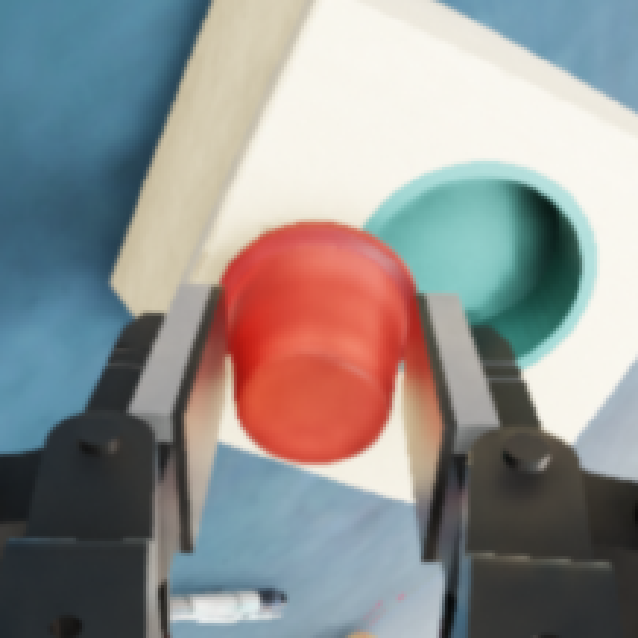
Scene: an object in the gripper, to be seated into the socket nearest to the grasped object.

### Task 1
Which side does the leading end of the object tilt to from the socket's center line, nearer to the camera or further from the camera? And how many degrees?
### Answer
1 degree nearer
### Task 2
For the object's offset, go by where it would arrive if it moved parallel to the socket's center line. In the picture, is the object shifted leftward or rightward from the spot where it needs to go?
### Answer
It's shifted leftward.
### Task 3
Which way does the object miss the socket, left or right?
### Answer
left
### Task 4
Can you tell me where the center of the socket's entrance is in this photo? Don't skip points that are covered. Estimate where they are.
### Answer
(474, 281)
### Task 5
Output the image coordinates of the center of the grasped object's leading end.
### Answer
(317, 311)
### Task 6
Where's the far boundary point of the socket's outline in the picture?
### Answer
(483, 370)
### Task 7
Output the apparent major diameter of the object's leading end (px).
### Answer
203
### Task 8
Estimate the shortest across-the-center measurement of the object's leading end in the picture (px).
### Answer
169
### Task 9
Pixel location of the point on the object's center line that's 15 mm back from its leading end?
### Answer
(315, 365)
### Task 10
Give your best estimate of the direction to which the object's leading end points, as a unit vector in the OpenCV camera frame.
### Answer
[0.03, -0.42, 0.91]
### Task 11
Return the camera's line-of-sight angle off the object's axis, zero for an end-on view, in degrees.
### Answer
33
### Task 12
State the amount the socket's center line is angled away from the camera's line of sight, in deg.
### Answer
32
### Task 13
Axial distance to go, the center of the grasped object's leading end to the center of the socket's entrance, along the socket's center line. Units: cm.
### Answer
0.18 cm
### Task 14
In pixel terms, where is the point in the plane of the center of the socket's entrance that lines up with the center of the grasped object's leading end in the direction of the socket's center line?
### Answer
(317, 305)
